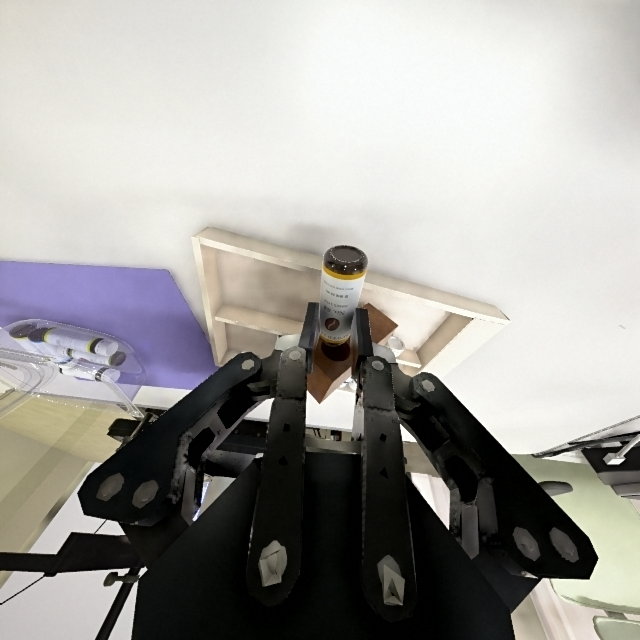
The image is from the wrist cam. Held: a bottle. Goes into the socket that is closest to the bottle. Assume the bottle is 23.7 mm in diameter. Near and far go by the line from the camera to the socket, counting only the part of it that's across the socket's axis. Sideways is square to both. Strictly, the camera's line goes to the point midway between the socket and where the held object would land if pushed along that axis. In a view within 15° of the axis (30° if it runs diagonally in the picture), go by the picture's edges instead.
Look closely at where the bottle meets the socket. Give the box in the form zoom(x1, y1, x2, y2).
zoom(240, 200, 410, 370)
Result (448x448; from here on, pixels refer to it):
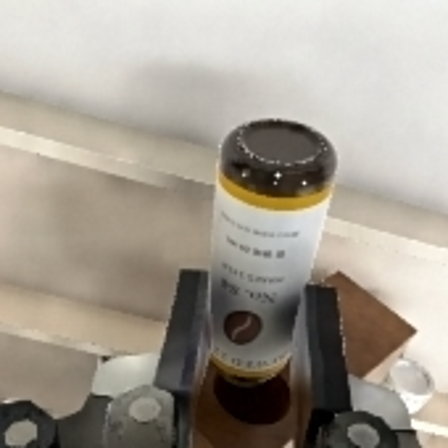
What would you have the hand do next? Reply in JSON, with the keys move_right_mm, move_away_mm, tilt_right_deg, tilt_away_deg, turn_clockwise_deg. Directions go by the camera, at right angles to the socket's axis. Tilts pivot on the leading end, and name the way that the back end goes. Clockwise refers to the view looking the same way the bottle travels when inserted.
{"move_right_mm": 5.4, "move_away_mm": 0.4, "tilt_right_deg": 9, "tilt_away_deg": 7, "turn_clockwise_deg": 0}
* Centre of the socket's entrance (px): [252, 390]
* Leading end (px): [244, 364]
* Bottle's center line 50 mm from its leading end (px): [267, 222]
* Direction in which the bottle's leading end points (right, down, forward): [-0.06, 0.68, 0.73]
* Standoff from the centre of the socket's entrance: 8.8 mm
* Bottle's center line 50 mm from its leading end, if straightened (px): [310, 221]
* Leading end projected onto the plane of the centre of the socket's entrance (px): [235, 382]
